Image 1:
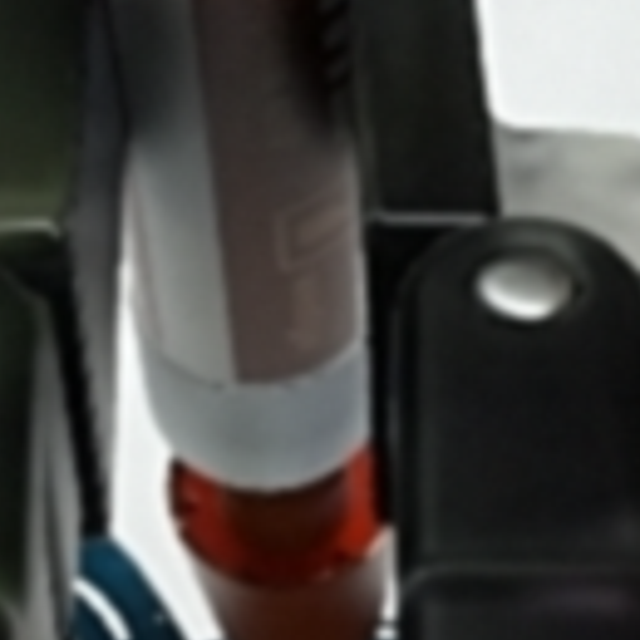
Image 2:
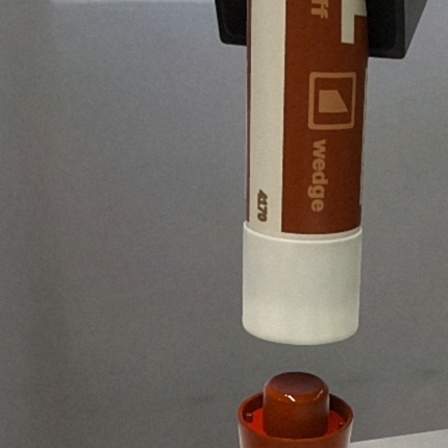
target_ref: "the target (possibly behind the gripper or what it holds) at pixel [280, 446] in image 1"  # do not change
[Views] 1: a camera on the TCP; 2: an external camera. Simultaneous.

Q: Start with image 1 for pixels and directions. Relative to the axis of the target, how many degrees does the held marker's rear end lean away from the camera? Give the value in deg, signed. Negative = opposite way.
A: -5
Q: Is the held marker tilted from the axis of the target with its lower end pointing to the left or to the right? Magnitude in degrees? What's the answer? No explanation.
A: 1° left
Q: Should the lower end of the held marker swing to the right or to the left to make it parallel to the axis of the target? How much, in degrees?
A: 1° right
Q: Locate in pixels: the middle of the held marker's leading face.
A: (266,379)
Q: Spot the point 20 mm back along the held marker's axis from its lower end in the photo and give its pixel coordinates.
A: (254,252)
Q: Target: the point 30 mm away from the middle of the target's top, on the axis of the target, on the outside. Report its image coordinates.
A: (253,232)
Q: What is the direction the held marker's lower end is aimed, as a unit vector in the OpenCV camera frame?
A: [0.03, 0.44, 0.90]
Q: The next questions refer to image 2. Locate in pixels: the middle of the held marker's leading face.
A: (300,325)
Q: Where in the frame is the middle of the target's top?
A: (296,382)
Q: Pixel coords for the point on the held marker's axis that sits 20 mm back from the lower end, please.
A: (304,203)
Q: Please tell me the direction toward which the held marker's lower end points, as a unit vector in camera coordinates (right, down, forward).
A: [-0.09, 0.93, 0.36]
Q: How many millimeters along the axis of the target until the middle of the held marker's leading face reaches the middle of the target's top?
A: 10.2 mm
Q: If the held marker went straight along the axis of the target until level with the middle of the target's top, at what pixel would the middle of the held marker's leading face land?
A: (299,383)
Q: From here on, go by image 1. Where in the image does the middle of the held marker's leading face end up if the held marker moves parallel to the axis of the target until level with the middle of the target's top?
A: (275,447)
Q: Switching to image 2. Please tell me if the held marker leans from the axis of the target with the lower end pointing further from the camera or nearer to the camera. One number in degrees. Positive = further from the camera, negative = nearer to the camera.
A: -5
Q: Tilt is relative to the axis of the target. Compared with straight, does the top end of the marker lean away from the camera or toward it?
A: away
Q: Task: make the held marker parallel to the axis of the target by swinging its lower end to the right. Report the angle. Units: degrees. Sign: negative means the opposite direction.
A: 0
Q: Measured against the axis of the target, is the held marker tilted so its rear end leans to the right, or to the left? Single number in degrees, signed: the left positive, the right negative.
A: 0
